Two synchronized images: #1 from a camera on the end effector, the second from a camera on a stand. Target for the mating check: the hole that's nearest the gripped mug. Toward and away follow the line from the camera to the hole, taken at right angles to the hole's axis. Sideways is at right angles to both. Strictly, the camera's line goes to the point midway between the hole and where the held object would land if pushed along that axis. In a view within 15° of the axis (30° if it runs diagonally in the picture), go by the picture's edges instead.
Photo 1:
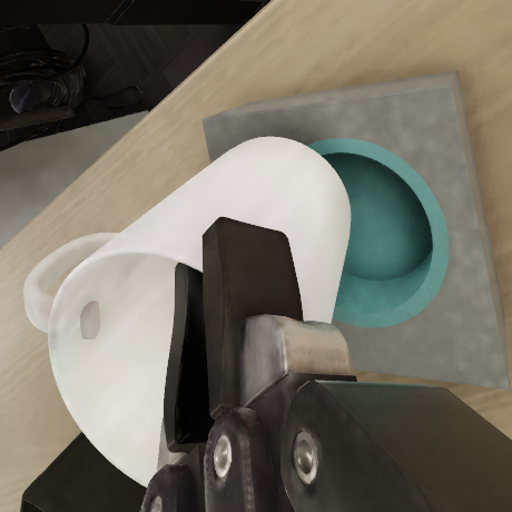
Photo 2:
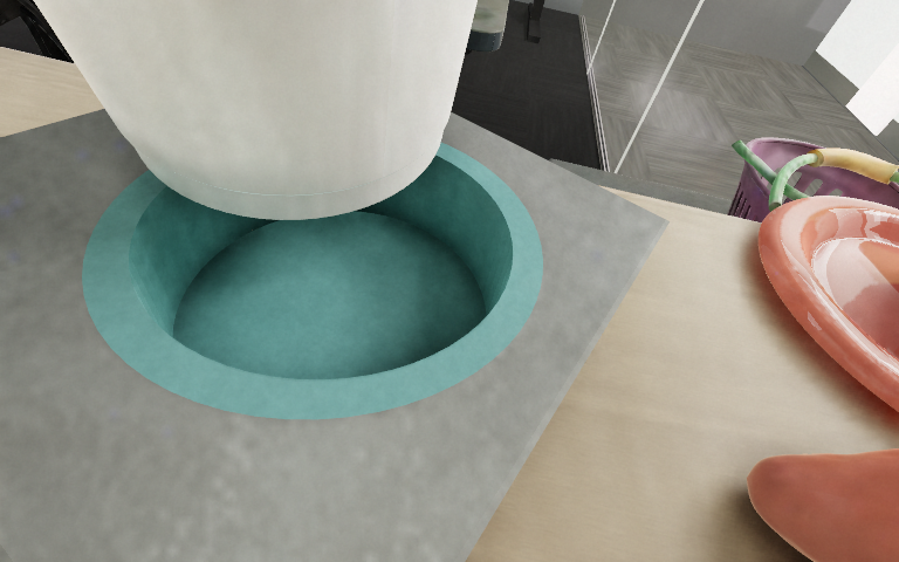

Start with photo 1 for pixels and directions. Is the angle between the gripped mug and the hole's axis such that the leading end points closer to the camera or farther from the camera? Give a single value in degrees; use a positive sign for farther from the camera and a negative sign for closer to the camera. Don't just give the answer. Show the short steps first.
Leading end at (278, 206)
10 mm back along its center line: (270, 219)
If it were straight, that would be at (267, 216)
The difference has a component of 0.3 px farther from the camera
At about 2.06 px/mm, that's 0.3 / 2.06 = 0.1 mm
Its rear end leans asin(0.1 / 10) = 1° that way, so its leading end points closer to the camera
Final answer: -1
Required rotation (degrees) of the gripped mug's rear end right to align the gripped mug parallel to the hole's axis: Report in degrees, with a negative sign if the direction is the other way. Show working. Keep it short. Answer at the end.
Leading end at (278, 206)
10 mm back along its center line: (270, 219)
If it were straight, that would be at (267, 216)
The difference has a component of 4.1 px right
At about 2.47 px/mm, that's 4.1 / 2.47 = 1.7 mm
Its rear end leans asin(1.7 / 10) = 10° that way, so its leading end points left
Final answer: -10
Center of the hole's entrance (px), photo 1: (349, 233)
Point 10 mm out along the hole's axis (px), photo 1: (342, 244)
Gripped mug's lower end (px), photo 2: (299, 111)
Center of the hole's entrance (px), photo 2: (339, 224)
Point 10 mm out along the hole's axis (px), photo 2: (338, 181)
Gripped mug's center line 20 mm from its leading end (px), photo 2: (285, 18)
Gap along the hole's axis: 6.9 mm
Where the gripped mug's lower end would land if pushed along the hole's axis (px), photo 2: (301, 139)
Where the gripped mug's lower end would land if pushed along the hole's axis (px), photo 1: (285, 200)
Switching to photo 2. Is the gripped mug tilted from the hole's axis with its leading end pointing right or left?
Right
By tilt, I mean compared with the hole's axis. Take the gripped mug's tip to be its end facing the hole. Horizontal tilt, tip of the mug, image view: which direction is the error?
Right
